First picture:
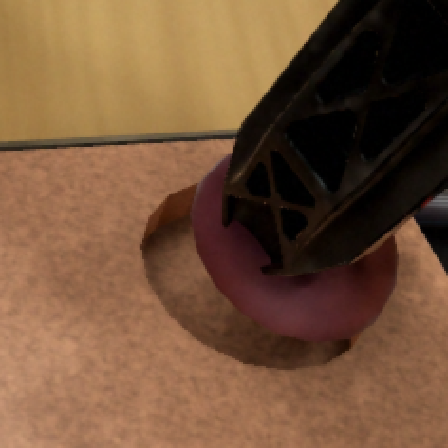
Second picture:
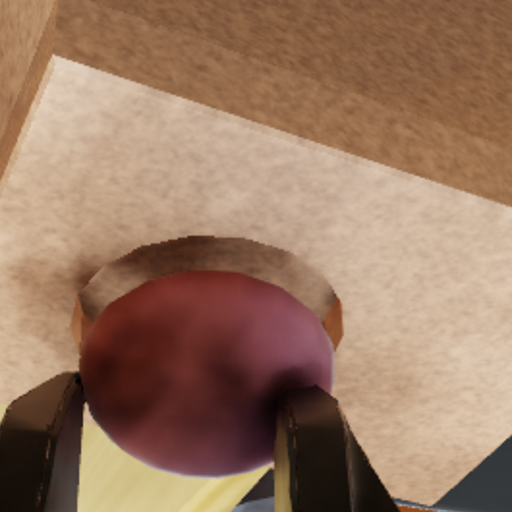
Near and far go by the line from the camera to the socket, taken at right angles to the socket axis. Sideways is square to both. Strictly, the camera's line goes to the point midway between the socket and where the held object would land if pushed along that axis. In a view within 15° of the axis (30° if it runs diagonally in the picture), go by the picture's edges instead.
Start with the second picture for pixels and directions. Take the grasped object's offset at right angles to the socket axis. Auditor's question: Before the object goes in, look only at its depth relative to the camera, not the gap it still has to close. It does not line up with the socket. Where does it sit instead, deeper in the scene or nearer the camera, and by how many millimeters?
Nearer the camera, 3.4 mm
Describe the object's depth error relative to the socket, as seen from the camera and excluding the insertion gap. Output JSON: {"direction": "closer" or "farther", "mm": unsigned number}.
{"direction": "closer", "mm": 3.4}
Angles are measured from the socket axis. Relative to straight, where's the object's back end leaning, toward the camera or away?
It's leaning toward the camera.
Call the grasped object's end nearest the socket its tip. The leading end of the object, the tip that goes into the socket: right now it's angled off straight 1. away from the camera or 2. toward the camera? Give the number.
1
